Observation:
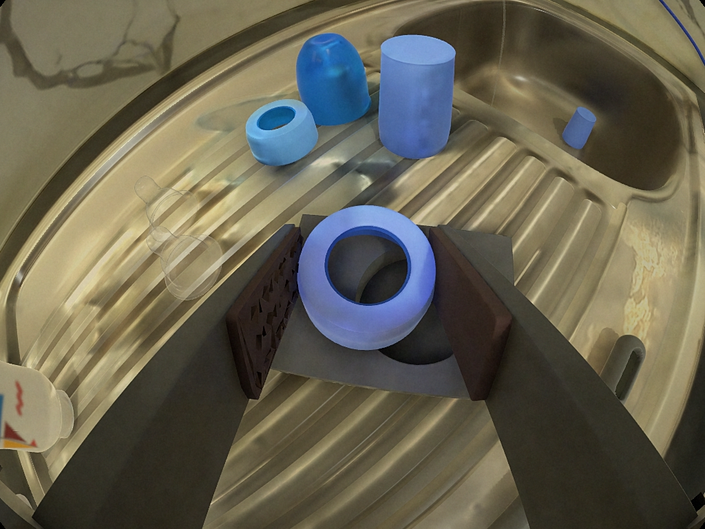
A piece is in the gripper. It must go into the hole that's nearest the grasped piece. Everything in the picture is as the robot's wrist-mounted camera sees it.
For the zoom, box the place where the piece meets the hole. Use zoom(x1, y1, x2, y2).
zoom(130, 120, 530, 520)
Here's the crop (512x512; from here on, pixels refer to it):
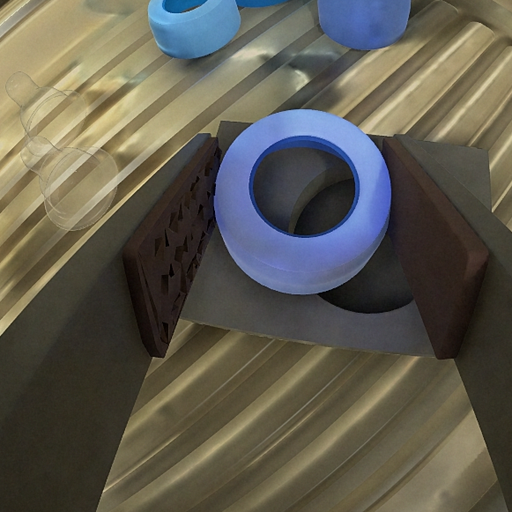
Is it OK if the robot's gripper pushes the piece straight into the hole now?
No. Tilt the piece's upper end 6° left, pivoting on its lower end. Shift the piece 19.1 mm right and 2.8 mm closer to the camera. Then guide it straight in.
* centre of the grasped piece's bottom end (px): [301, 213]
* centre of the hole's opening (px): [370, 231]
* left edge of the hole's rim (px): [288, 225]
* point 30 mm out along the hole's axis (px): [385, 186]
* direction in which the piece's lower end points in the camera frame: [0.01, 0.38, 0.93]
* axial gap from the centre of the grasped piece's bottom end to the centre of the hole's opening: 3.3 mm
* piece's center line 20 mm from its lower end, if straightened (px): [295, 182]
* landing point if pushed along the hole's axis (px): [302, 217]
